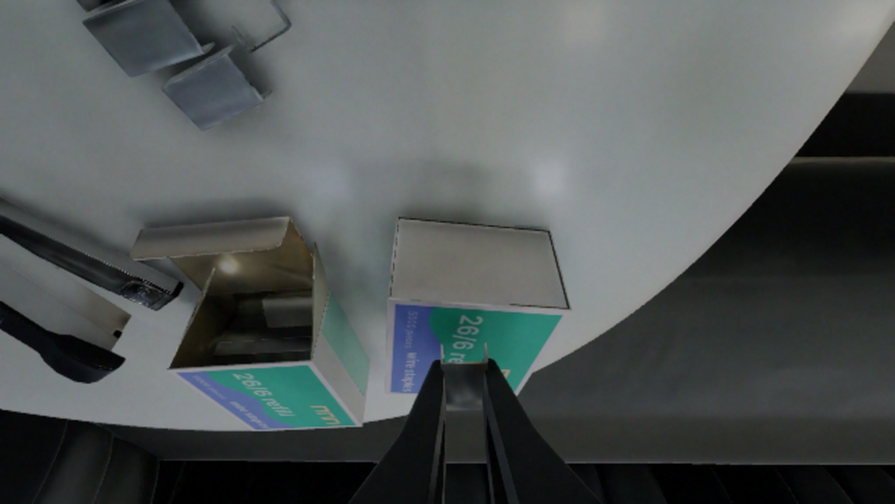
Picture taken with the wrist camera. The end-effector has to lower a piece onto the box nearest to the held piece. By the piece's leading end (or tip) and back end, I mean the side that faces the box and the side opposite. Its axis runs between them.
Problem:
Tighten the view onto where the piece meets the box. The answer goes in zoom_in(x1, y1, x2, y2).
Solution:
zoom_in(190, 44, 650, 504)
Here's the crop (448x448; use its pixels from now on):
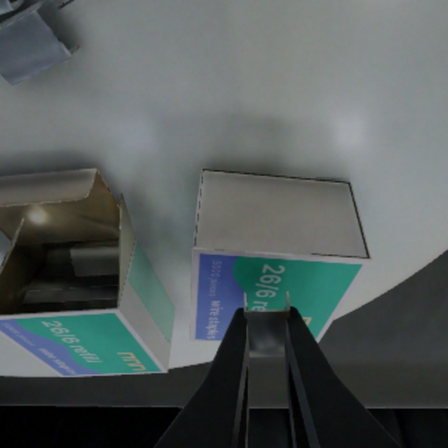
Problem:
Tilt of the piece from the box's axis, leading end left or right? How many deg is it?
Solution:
0 deg
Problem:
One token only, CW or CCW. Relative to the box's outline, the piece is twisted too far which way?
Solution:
CCW
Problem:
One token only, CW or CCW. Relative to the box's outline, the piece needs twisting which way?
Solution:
CW
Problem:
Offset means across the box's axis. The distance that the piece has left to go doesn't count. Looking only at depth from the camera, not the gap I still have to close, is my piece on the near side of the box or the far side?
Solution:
It's on the near side.
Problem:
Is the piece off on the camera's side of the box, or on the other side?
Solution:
the camera's side
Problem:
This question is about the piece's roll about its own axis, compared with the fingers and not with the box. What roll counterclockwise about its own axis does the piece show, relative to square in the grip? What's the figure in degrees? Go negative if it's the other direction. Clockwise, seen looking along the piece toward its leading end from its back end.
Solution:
0
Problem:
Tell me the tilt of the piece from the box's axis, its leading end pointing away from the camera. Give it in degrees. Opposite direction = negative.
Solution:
2
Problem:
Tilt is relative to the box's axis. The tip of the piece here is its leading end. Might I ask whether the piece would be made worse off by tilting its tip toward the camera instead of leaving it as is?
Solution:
No
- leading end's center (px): (266, 317)
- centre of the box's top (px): (266, 307)
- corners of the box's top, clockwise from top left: (191, 247), (373, 260), (316, 347), (188, 341)
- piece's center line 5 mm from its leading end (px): (266, 333)
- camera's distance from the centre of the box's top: 13.9 cm
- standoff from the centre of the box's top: 11 mm
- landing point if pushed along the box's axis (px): (265, 286)
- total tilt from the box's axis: 2 deg
